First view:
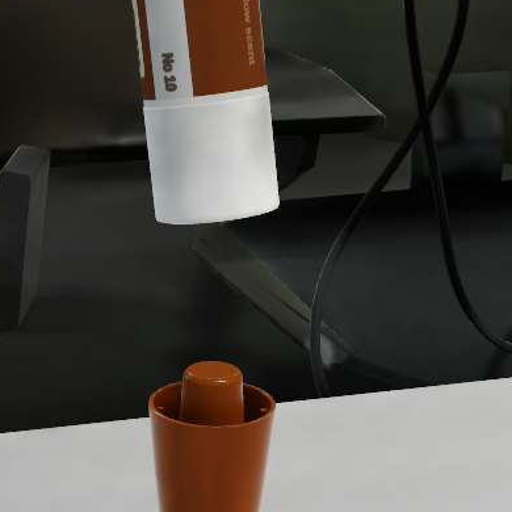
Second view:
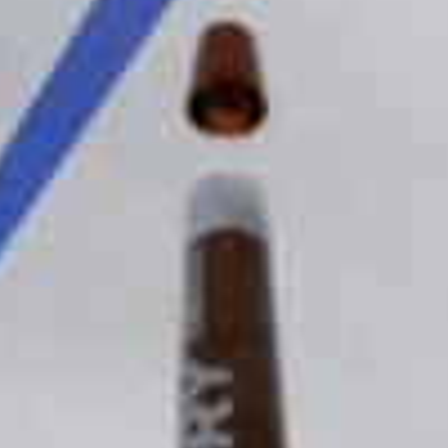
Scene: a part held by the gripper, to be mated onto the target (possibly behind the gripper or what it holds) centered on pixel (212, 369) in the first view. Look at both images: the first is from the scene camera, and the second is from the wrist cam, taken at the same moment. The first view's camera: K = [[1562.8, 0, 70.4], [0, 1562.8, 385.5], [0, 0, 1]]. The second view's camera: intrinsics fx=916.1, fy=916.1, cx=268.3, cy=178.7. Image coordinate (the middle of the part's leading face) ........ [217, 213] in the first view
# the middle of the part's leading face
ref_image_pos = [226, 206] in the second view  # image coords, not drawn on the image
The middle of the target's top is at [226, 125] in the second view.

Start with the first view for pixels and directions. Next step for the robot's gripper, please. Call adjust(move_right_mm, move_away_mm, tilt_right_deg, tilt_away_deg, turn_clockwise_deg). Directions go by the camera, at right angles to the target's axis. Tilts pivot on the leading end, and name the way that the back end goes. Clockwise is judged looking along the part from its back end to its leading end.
adjust(0.0, -0.2, 7, -8, 0)

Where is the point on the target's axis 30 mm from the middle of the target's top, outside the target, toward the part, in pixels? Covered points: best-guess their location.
[218, 173]

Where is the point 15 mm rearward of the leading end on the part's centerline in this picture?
[206, 108]

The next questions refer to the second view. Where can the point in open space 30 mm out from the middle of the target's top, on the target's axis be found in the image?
[225, 229]

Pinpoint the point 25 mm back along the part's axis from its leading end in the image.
[229, 291]

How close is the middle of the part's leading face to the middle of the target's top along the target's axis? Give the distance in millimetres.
24 mm

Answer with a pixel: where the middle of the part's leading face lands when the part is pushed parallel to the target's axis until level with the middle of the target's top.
[227, 125]

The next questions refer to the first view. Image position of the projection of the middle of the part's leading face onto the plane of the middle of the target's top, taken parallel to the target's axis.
[213, 369]
